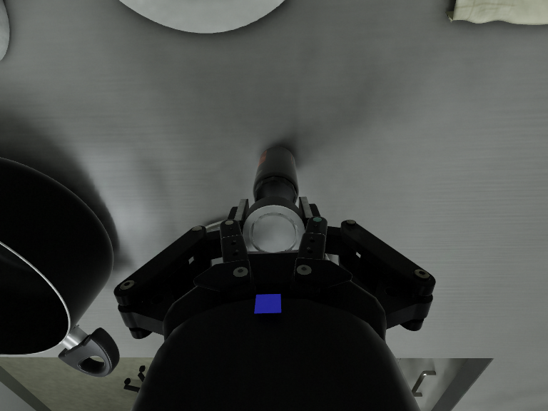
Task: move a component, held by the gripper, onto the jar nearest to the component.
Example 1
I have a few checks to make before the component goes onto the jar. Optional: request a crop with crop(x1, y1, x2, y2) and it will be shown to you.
crop(210, 150, 330, 270)
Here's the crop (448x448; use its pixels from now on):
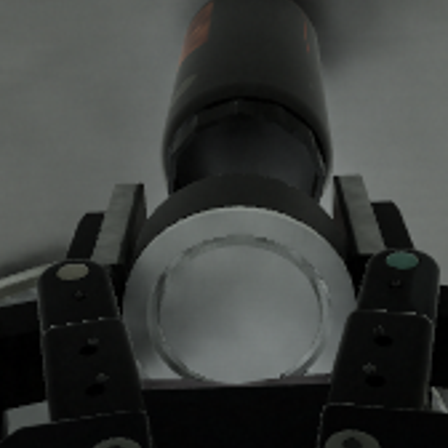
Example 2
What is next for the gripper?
Tilt the component's tail end 7° further from the camera, pivoting on its leading end. Then guide it straight on.
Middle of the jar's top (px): (245, 184)
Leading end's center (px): (240, 272)
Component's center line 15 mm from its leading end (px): (239, 312)
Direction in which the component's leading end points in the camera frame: [0.01, -0.41, 0.91]
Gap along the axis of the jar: 34 mm
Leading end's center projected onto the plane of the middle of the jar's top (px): (243, 185)
